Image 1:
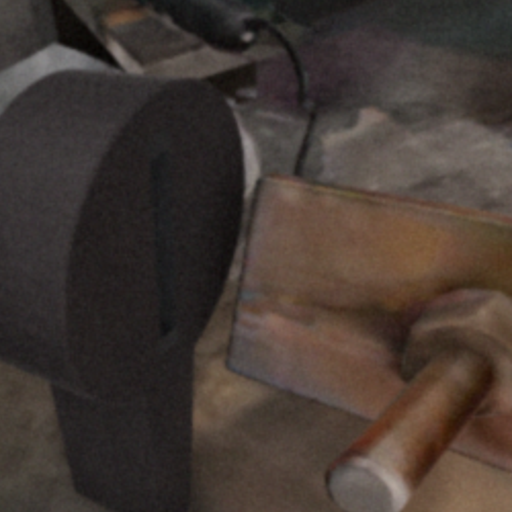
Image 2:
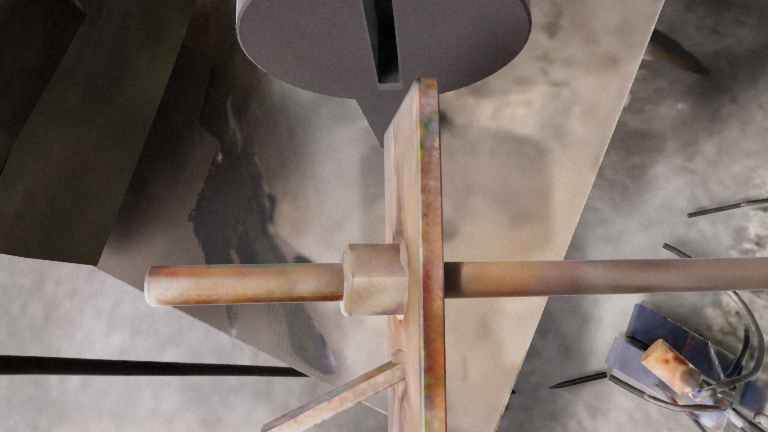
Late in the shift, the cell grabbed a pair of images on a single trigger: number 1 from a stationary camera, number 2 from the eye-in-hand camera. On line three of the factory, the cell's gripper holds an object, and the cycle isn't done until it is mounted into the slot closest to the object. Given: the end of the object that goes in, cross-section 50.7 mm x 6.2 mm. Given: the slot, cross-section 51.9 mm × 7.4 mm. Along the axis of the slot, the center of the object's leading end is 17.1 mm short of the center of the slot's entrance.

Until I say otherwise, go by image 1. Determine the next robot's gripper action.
Turn the object 13.4° counterclockwise, as seen from its rear end. Shift the object 1.4 mm up in the image and 8.5 mm towards the camera. Then guide it straight in.
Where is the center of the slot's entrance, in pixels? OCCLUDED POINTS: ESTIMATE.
x=164, y=249
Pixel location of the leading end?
x=243, y=274
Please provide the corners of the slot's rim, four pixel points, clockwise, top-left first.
x=150, y=160, x=168, y=147, x=176, y=325, x=161, y=340
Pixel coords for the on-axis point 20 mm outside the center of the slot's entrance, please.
x=243, y=268
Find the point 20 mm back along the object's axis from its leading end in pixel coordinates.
x=331, y=298
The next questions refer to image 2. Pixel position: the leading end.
x=407, y=109
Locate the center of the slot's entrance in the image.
x=384, y=46
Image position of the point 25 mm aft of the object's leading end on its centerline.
x=409, y=192
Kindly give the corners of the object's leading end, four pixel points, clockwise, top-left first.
x=415, y=73, x=439, y=74, x=400, y=134, x=383, y=134
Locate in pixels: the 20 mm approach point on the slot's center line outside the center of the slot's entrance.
x=385, y=111
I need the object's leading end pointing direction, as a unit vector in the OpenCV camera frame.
[-0.02, -0.99, 0.15]
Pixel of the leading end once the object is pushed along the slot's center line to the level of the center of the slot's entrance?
x=405, y=54
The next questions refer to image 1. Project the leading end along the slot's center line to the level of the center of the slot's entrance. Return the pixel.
x=178, y=258
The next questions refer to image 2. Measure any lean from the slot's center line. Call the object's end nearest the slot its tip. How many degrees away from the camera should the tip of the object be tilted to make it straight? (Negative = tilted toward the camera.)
1.8°
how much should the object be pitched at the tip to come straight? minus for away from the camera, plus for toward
-1.8°
